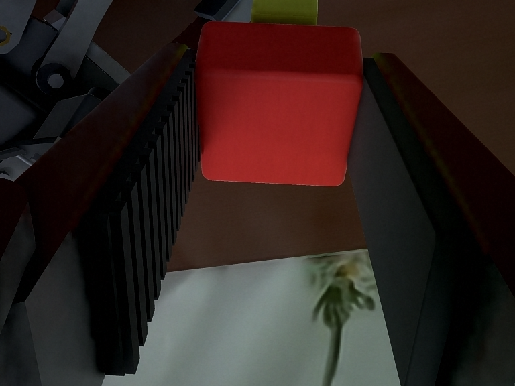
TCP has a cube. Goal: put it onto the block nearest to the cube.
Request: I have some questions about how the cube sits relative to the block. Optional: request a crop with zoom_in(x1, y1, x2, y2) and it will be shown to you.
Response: zoom_in(140, 0, 410, 270)
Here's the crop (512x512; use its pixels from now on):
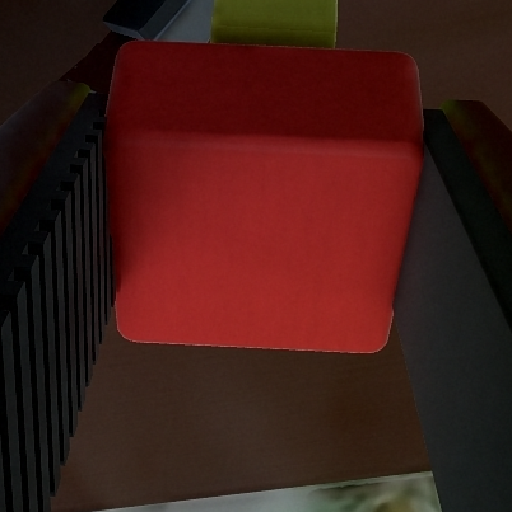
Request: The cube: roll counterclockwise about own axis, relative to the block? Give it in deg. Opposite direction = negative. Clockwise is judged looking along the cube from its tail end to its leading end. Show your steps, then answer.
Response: Across its leading end, its midline runs from [124, 151] to [398, 163]
Matched to the block, that would run from [124, 151] to [398, 163]
So it's rolled about 0°
Answer: 0
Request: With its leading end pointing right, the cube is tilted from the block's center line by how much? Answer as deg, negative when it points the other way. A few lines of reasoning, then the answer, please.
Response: Leading end at [261, 157]
10 mm back along its center line: [258, 222]
If it were straight, that would be at [256, 221]
The difference has a component of 2.3 px right
At about 9.78 px/mm, that's 2.3 / 9.78 = 0.2 mm
Its tail end leans asin(0.2 / 10) = 1° that way, so its leading end points left
Answer: -1
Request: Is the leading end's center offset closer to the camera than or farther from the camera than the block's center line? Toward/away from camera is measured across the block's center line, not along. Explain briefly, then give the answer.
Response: Leading end at [261, 157], block at [267, 136]
Gap along the axis ≈ 6.7 mm
Pushed straight on, it lands at [264, 118]
Its miss has a component of 17.7 px closer to the camera
Scale that way ≈ 7.09 px/mm
Offset = 17.7 / 7.09 = 2.5 mm
Answer: Closer
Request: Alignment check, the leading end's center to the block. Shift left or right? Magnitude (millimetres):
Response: 0.5 mm right
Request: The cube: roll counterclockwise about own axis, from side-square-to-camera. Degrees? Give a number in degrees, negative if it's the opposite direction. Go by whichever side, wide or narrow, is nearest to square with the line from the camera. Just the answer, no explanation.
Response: -1
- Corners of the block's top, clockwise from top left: [208, 25], [338, 32], [315, 229], [207, 222]
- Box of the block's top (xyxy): [207, 25, 338, 229]
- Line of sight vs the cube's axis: 41°
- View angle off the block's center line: 39°
